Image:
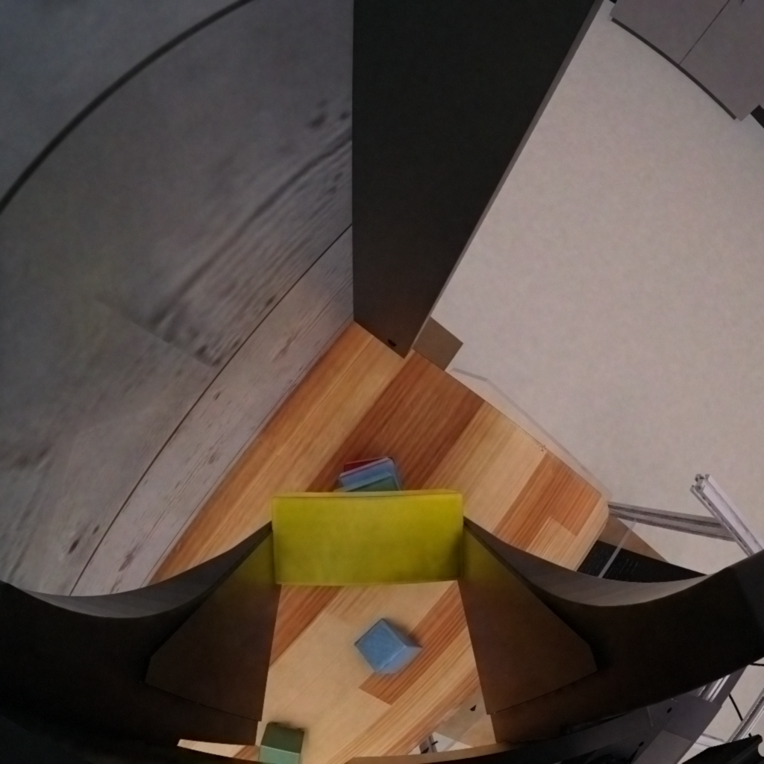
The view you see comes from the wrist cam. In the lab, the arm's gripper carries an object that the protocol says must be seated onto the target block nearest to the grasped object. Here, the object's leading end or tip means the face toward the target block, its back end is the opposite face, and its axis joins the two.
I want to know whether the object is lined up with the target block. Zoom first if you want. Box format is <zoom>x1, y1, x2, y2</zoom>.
<zoom>240, 440, 470, 670</zoom>
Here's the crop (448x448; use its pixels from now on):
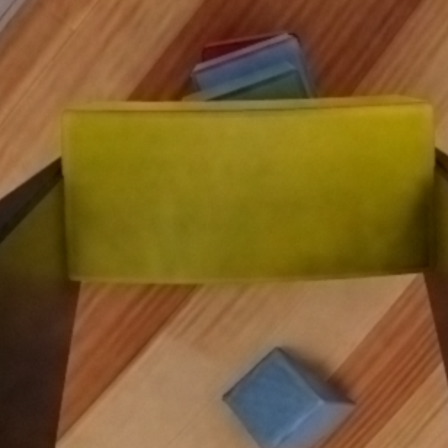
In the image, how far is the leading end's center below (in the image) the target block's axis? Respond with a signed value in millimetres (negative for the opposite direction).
0.5
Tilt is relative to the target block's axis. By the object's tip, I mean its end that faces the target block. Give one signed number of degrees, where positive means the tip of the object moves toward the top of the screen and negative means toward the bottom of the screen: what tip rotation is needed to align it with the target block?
3.6
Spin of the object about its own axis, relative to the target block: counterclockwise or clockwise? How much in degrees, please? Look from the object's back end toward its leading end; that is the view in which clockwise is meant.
18.6° clockwise
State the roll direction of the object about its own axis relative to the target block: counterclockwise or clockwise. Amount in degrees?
18.6° clockwise
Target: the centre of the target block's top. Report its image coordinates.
(258, 150)
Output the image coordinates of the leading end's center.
(249, 173)
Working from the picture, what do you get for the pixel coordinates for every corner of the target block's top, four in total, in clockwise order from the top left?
(174, 112), (297, 68), (341, 186), (220, 230)
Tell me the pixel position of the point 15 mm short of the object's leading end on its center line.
(249, 185)
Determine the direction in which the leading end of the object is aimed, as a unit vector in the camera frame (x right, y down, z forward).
[-0.04, 0.22, 0.97]
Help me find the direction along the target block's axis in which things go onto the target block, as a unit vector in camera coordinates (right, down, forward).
[-0.06, 0.16, 0.98]
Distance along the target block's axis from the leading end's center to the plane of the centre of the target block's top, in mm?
Unclear from nearly end-on: probably 9 to 27 mm. A look from the side would help.
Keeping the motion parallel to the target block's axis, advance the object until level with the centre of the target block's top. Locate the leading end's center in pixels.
(246, 153)
